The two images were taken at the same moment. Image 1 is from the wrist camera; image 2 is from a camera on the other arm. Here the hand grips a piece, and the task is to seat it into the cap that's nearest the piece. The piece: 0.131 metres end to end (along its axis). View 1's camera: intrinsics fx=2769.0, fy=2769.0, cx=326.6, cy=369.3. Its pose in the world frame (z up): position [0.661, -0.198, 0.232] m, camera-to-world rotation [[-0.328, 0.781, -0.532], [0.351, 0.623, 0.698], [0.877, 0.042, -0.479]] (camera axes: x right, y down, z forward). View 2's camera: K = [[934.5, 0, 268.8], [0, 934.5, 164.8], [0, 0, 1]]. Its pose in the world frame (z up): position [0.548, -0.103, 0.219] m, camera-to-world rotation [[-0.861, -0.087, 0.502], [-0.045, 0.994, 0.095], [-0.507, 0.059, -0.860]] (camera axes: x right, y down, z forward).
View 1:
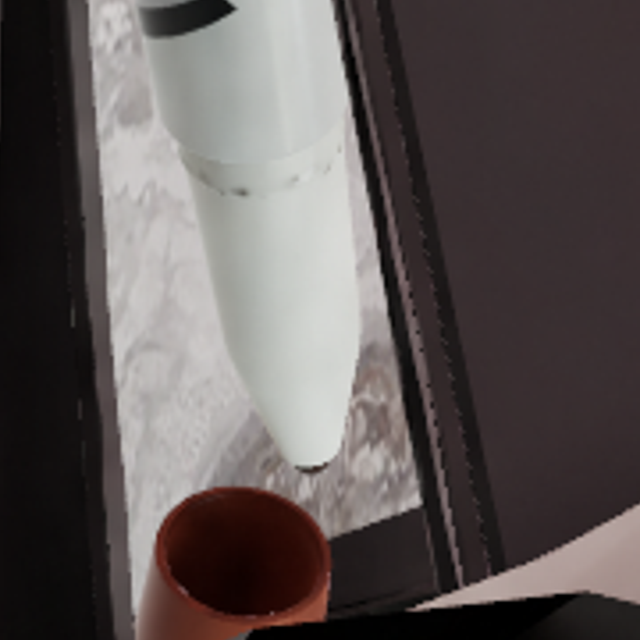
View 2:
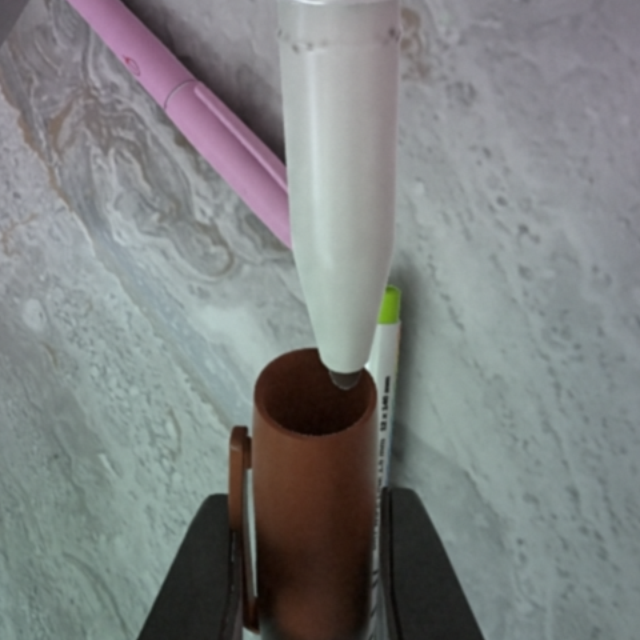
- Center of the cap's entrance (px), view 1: (243, 552)
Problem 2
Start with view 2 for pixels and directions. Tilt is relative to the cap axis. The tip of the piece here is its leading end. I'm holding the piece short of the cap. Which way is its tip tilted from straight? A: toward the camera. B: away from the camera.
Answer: A
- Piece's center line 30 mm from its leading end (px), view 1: (257, 115)
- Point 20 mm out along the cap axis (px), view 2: (316, 205)
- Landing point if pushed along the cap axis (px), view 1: (302, 520)
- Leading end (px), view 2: (345, 386)
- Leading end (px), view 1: (314, 468)
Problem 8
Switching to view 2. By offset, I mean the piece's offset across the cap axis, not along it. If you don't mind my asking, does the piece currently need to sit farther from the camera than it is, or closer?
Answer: farther
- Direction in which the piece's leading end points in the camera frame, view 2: [0.05, 0.94, 0.34]
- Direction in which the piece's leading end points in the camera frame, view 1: [0.09, 0.63, 0.77]
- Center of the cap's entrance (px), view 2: (315, 391)
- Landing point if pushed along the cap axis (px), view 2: (344, 427)
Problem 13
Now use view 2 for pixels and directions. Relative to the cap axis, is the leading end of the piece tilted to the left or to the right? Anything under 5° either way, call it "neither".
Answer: neither
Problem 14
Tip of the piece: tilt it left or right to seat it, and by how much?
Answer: Left by 2.2°
